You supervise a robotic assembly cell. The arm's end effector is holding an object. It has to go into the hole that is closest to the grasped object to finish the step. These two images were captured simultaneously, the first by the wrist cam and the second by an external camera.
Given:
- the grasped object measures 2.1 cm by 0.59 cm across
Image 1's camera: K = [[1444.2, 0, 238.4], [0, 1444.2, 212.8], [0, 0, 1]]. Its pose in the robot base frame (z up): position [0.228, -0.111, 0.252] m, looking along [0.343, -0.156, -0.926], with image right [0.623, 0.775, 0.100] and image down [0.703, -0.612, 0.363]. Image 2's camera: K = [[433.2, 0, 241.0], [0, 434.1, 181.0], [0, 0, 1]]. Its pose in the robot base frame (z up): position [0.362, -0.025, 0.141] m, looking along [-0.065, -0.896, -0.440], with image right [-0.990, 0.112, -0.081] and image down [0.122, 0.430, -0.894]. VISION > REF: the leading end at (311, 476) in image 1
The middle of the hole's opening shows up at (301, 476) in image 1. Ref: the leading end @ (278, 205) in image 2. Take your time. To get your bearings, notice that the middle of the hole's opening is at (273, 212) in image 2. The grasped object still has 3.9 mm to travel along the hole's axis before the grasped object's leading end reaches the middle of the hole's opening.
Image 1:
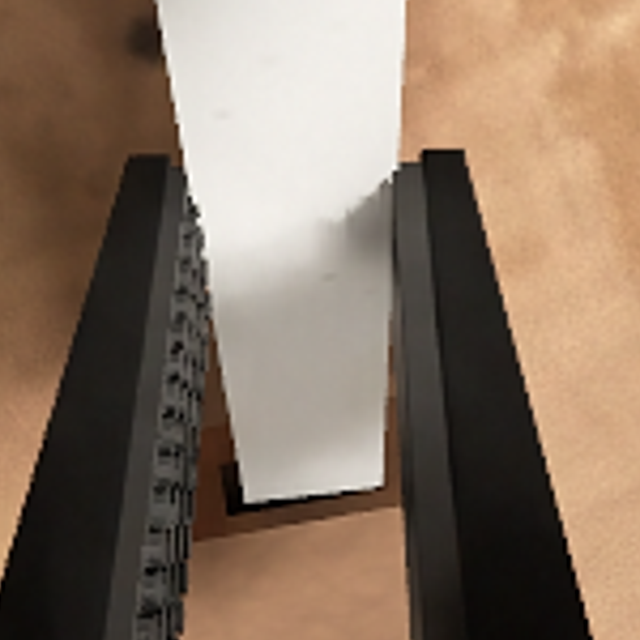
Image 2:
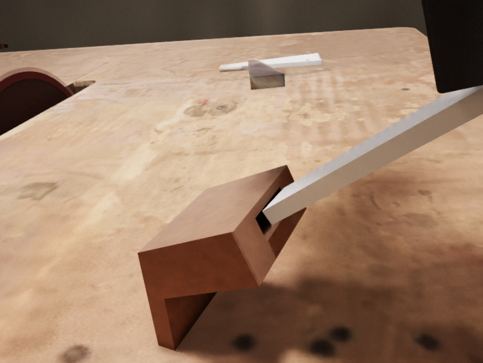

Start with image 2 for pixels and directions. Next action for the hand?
Swing the object's tail end 13 degrees toward the bottom of the picture and 4 degrees away from the viewer, pivoting on its leading end. Roll it 4 degrees anticlockwise, as seen from its tail end. Move the object 2 mm toward the bottom of the picture and 2 mm away from the viewer. Then guide it straight in.
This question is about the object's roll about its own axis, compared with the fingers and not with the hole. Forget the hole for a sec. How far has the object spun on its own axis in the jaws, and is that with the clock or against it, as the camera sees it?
7 degrees against the clock
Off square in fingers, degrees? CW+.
-7°
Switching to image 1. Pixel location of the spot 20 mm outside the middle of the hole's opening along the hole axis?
(293, 398)
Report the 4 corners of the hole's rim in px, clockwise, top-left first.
(218, 464), (373, 437), (386, 488), (227, 516)
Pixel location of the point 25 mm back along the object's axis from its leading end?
(306, 410)
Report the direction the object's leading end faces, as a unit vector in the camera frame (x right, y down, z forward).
[0.07, 0.52, 0.85]
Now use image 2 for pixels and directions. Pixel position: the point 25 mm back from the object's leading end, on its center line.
(333, 174)
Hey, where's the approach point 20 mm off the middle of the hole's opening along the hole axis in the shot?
(321, 201)
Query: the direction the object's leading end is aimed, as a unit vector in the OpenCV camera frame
[-0.69, 0.44, 0.57]
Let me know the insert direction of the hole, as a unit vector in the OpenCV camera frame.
[-0.81, 0.24, 0.54]
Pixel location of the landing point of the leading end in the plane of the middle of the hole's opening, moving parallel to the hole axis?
(269, 207)
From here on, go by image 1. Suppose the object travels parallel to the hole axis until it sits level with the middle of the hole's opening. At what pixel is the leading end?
(312, 490)
